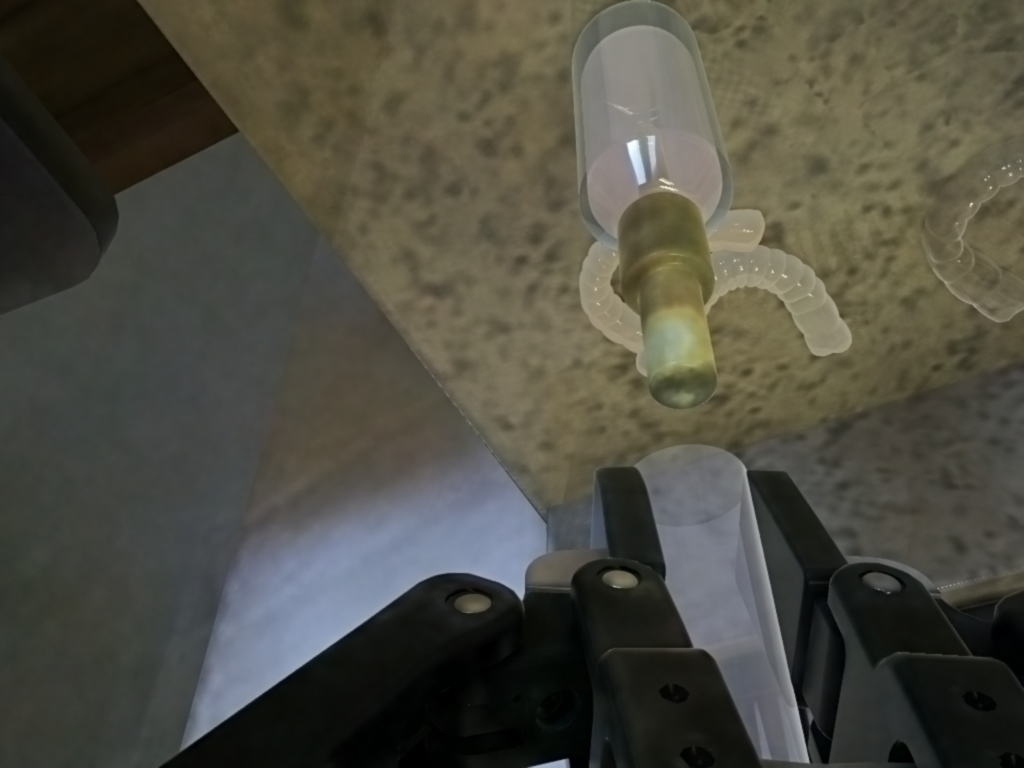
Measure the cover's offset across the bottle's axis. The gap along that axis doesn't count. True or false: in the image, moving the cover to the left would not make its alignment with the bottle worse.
False
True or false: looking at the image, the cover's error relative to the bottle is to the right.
False
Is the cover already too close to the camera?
No
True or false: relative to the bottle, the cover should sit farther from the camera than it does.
False
